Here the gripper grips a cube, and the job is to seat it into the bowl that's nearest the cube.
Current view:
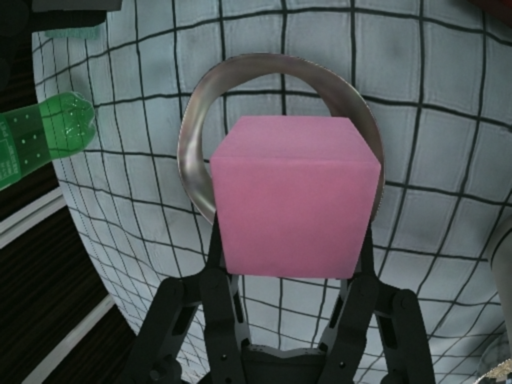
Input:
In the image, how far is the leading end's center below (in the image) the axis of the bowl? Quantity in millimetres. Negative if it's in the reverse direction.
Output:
-13.1
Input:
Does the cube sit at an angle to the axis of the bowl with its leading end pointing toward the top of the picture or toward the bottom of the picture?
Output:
up
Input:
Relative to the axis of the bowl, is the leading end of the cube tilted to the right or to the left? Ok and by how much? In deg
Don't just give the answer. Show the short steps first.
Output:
Leading end at (294, 164)
50 mm back along its center line: (292, 229)
If it were straight, that would be at (258, 217)
The difference has a component of 34.5 px to the right
At about 2.97 px/mm, that's 34.5 / 2.97 = 11.6 mm
Its tail end leans asin(11.6 / 50) = 13° that way, so its leading end points to the left
Final answer: left, 13°
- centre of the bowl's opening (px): (266, 170)
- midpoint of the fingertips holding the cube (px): (293, 207)
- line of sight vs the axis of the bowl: 30°
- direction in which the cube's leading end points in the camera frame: [0.14, -0.52, 0.84]
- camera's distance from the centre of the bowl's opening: 15.0 cm
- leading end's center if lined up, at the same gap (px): (256, 181)
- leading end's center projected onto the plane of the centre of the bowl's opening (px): (301, 154)
